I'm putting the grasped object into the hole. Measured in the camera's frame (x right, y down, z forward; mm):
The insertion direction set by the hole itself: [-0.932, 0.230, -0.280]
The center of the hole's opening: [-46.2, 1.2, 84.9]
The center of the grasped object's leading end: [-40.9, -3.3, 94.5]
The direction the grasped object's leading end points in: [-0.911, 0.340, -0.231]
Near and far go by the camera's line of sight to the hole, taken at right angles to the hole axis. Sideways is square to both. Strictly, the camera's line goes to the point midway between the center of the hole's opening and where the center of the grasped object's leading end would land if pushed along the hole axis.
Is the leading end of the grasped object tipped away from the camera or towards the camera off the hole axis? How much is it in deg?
2° away

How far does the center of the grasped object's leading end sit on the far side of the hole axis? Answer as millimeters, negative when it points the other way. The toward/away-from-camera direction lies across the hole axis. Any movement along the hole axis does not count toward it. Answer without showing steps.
7.8

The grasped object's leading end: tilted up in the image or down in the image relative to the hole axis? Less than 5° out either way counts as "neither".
down

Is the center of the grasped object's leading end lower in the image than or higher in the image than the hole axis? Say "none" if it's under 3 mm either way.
none
